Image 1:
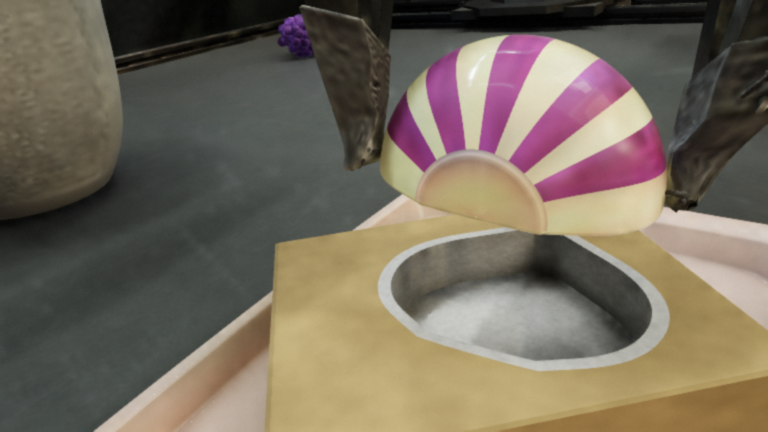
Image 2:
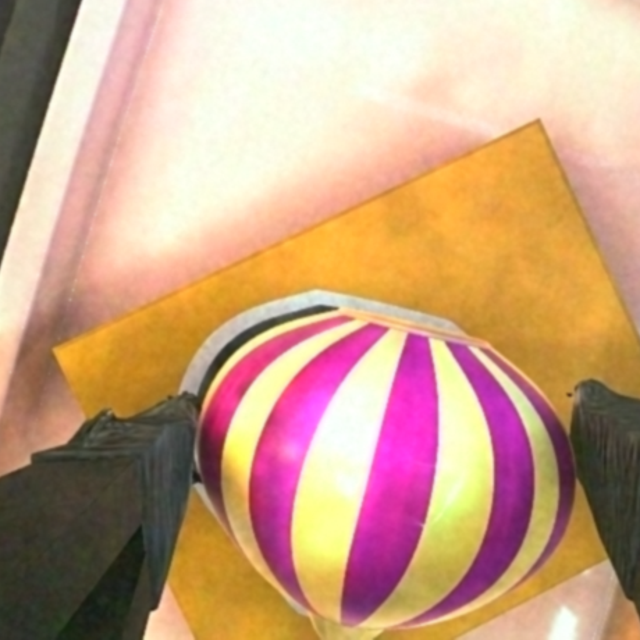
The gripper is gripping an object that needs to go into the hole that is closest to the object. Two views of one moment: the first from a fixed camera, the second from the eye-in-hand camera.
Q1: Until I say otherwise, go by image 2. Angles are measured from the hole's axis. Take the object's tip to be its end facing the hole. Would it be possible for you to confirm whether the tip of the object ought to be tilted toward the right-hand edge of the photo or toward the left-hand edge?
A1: It ought to be tilted toward the left-hand edge.
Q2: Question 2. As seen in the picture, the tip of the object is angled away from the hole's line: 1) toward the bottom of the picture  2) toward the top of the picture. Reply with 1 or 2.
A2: 2
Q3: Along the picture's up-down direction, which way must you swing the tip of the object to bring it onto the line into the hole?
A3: Downward
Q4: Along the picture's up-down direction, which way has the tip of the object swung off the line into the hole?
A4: Upward
